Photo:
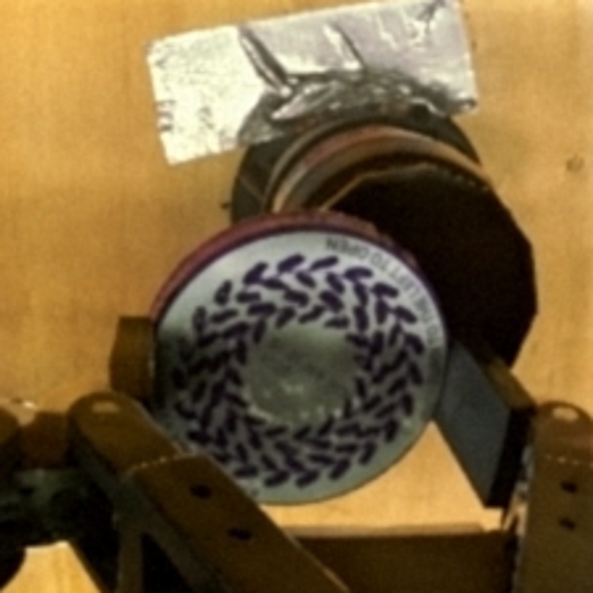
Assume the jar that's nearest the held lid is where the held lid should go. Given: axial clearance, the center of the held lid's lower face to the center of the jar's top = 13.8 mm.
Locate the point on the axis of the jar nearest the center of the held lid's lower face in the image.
(424, 315)

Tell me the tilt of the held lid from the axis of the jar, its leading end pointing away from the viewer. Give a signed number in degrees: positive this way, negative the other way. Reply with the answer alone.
-9

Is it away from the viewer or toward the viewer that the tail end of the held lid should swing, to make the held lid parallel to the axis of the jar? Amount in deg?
9 deg toward

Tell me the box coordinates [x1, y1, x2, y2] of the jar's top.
[285, 167, 538, 420]

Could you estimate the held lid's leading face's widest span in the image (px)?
306

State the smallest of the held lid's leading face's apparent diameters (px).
273

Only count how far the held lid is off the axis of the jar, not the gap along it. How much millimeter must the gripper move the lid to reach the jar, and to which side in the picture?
29.6 mm to the right

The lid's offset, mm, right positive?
-29.6 mm

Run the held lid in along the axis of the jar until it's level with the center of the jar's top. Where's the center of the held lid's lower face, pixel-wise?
(294, 341)

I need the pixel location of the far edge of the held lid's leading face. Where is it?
(325, 481)

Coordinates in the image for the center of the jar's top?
(415, 299)

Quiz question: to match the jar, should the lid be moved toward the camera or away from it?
Toward it

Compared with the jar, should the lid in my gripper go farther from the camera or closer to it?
It should go closer to the camera.

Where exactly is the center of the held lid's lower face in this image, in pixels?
(294, 360)

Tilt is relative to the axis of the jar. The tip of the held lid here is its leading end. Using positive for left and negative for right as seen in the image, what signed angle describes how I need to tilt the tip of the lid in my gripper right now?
-8°

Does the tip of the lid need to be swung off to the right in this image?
Yes.

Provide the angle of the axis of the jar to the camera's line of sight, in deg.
17
